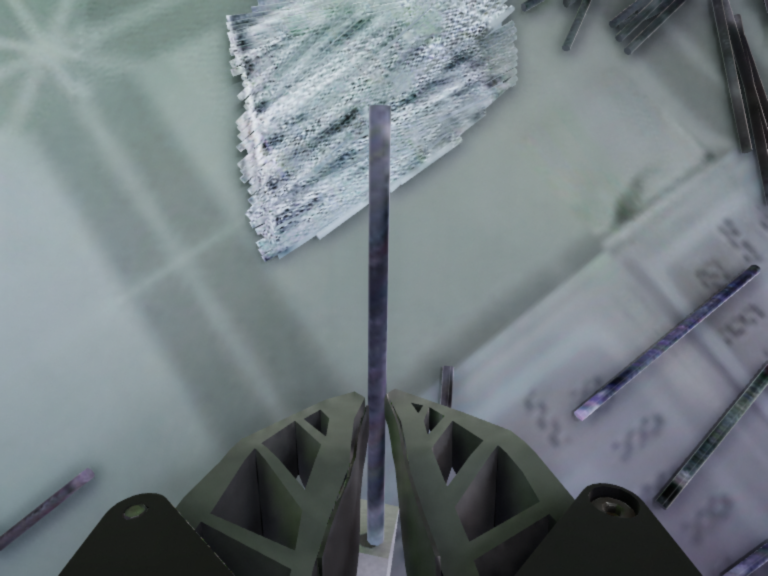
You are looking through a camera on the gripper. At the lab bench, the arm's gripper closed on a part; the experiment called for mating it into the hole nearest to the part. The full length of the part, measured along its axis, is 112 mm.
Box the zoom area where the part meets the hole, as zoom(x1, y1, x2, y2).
zoom(280, 386, 470, 576)
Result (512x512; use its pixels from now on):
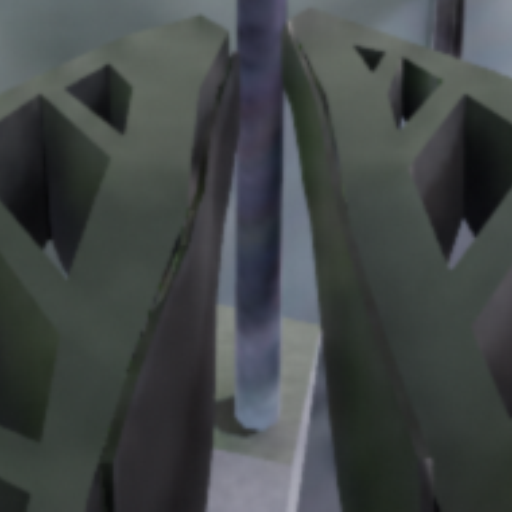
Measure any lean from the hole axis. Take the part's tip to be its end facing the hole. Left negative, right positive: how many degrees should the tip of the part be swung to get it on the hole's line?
-6°
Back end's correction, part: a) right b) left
a
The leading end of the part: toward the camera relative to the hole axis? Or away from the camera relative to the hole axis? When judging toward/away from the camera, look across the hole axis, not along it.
toward
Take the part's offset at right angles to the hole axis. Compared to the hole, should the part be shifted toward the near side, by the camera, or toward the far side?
Toward the far side, 2.7 mm.
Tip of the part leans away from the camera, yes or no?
Yes
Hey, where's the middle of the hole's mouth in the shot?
(239,416)
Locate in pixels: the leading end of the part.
(257,412)
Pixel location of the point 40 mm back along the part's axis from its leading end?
(261,65)
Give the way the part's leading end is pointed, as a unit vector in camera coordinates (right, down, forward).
[-0.01, 0.96, 0.28]
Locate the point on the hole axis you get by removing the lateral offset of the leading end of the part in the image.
(242,393)
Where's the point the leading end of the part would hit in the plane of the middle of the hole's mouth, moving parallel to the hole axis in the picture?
(254,436)
